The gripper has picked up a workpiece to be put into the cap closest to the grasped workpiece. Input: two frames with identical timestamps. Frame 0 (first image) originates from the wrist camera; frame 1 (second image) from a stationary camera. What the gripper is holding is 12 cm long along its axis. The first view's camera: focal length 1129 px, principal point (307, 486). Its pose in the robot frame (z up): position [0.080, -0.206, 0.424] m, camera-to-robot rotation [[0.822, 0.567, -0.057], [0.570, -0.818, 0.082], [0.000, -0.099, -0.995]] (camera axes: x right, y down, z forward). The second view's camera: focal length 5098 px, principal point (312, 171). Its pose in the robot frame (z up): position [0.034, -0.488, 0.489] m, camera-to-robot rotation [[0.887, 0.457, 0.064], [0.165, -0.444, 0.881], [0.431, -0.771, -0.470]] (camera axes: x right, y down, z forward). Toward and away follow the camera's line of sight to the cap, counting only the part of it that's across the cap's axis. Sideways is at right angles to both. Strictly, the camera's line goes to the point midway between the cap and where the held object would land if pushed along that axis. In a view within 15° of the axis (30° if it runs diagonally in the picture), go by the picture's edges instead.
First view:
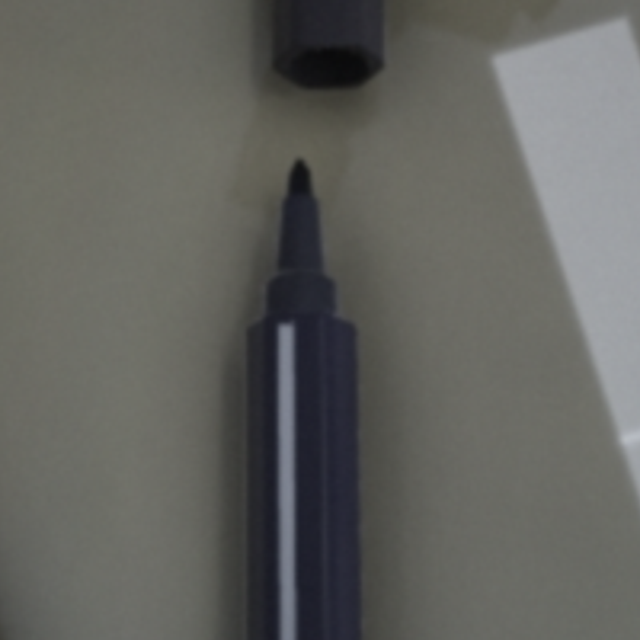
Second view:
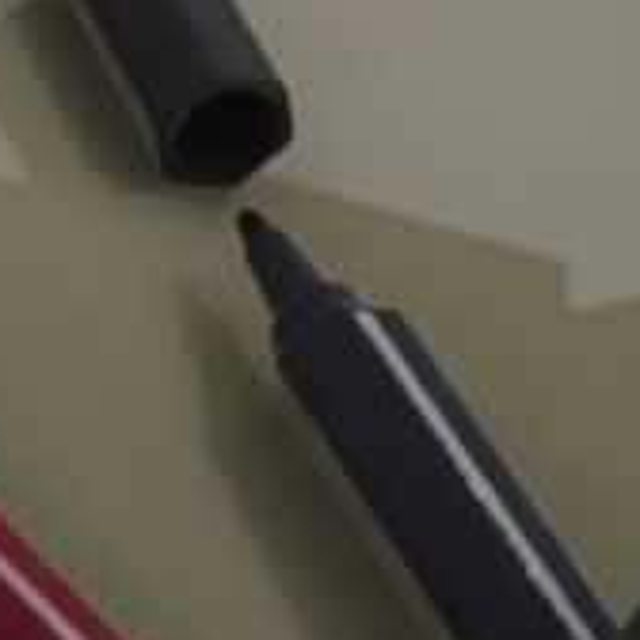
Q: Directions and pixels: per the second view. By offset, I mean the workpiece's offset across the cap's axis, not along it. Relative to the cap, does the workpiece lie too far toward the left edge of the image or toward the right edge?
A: It lies too far toward the left edge.
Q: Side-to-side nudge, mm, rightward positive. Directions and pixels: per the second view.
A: 1.8 mm
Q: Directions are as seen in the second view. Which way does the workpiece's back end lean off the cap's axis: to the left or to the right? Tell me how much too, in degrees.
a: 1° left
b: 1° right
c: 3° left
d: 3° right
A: d
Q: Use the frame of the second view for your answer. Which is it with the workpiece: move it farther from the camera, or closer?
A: Move it farther from the camera, 2.3 mm.
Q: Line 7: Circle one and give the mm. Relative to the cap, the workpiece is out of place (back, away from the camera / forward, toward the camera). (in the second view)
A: Forward, toward the camera, 2.3 mm
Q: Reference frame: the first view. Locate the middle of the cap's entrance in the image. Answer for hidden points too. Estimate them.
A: (328, 67)
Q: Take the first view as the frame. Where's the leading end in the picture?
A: (299, 157)
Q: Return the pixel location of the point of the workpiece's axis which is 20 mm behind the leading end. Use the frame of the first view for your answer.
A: (301, 349)
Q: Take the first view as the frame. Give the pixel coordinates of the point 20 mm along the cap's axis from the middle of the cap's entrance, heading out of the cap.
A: (328, 259)
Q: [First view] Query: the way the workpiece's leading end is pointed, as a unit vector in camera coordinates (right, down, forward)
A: [-0.01, -0.99, 0.16]
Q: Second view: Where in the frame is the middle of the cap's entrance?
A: (226, 134)
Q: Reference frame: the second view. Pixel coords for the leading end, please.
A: (241, 210)
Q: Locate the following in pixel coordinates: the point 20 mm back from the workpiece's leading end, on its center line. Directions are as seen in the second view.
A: (356, 381)
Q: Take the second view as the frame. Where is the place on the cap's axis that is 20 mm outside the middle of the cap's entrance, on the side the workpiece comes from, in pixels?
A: (328, 310)
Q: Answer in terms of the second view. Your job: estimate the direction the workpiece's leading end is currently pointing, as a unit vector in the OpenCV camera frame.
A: [-0.40, -0.58, 0.71]
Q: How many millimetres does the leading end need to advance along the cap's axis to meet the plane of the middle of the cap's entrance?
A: 9.6 mm
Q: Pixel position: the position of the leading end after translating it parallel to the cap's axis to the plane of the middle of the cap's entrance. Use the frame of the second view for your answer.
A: (194, 127)
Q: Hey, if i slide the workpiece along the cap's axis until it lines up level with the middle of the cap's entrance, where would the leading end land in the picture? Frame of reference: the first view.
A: (300, 67)
